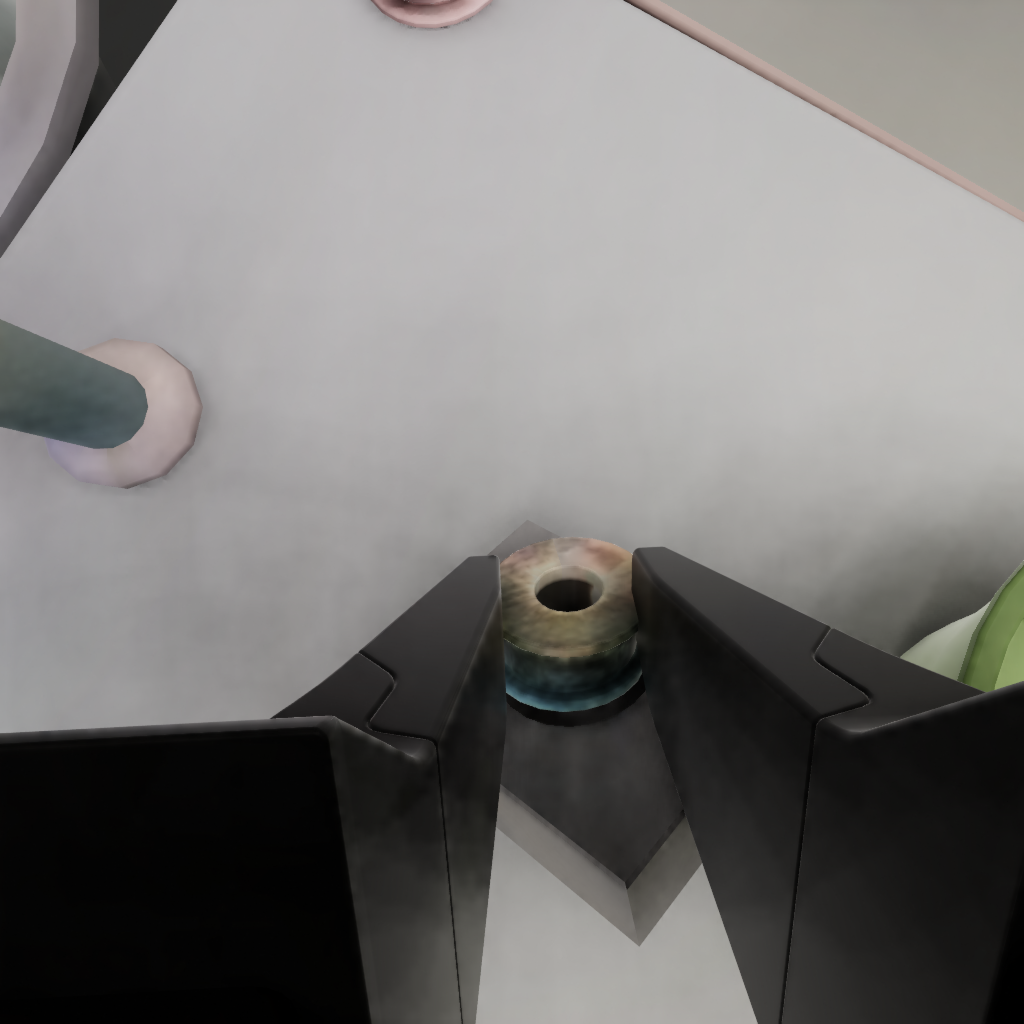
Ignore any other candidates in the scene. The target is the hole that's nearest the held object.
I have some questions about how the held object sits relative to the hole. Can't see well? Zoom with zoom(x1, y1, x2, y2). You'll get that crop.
zoom(450, 580, 740, 870)
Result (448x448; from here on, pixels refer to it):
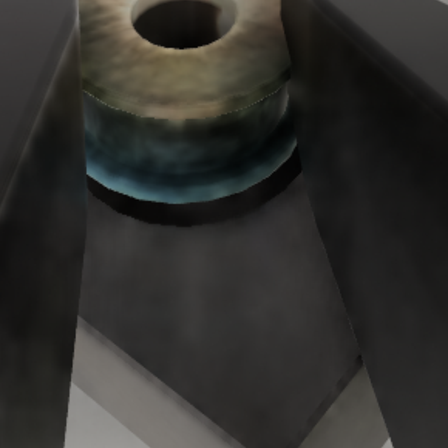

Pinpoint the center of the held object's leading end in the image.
(181, 108)

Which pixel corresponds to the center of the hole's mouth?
(192, 116)

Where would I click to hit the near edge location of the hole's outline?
(217, 224)

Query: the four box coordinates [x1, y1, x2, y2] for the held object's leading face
[58, 25, 307, 205]

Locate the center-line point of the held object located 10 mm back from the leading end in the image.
(175, 26)

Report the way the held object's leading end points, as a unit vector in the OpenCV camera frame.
[0.09, 0.80, 0.59]

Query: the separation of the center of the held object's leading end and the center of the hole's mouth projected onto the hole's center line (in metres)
0.0048

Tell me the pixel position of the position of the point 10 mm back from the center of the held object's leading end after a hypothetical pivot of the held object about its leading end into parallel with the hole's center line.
(164, 36)

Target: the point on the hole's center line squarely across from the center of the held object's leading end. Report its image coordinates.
(184, 83)

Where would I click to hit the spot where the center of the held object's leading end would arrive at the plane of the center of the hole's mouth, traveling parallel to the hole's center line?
(188, 140)

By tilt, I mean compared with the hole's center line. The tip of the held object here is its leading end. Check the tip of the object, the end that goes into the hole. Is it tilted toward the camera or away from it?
Toward the camera

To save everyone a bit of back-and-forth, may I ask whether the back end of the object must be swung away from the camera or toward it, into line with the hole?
Toward

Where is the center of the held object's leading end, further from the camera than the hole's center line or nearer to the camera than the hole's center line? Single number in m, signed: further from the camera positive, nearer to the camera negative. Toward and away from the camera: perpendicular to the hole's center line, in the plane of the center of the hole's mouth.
-0.0027

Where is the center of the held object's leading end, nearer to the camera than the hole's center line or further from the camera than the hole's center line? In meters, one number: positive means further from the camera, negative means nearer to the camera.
-0.0027

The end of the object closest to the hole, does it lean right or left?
It leans left.
